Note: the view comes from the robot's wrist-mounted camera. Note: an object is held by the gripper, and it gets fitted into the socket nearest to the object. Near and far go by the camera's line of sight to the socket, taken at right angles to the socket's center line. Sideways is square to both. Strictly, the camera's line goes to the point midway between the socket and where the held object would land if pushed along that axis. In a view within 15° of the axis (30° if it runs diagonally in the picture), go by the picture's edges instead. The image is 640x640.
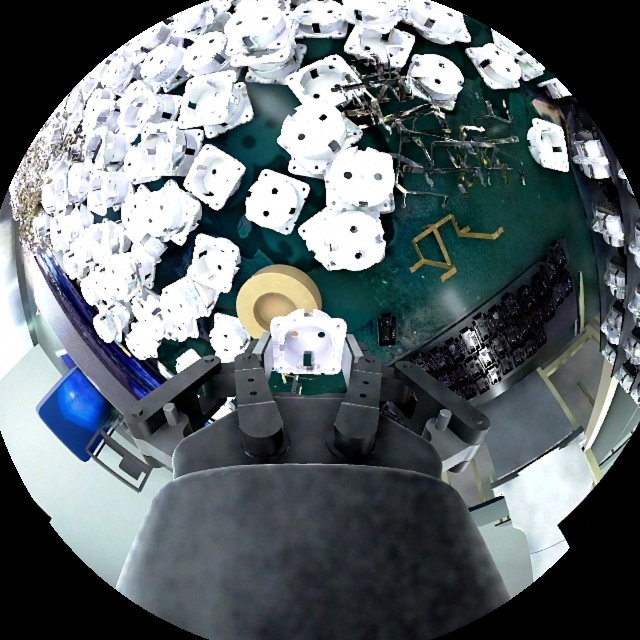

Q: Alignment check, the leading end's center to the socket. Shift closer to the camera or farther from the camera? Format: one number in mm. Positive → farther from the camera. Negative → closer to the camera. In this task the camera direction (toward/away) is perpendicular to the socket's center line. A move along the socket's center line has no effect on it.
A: 19.7
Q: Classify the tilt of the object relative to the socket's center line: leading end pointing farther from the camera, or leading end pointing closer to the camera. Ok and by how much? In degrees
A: Farther, 3.9°
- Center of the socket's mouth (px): [275, 314]
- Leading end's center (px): [308, 333]
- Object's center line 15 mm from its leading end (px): [307, 345]
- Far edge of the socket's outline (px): [268, 331]
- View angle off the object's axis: 33.2°
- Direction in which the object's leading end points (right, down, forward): [-0.04, -0.50, 0.87]
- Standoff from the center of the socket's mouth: 35.8 mm
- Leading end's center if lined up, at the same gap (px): [262, 336]
